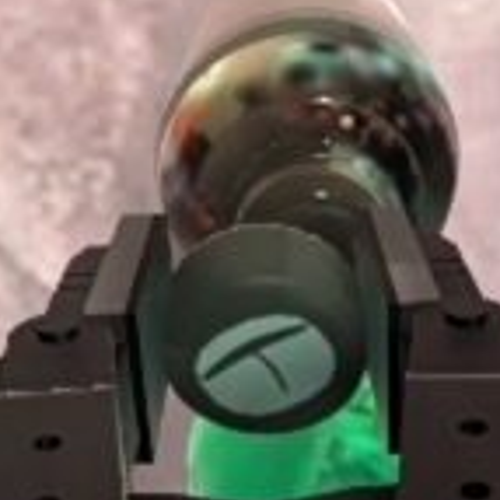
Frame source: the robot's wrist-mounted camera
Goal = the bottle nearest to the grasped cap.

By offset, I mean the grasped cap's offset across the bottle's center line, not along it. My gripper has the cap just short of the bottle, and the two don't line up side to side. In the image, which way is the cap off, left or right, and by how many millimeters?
Left, 8 mm
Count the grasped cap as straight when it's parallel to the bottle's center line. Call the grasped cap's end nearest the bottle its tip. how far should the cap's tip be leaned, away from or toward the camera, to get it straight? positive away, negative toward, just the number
+9°
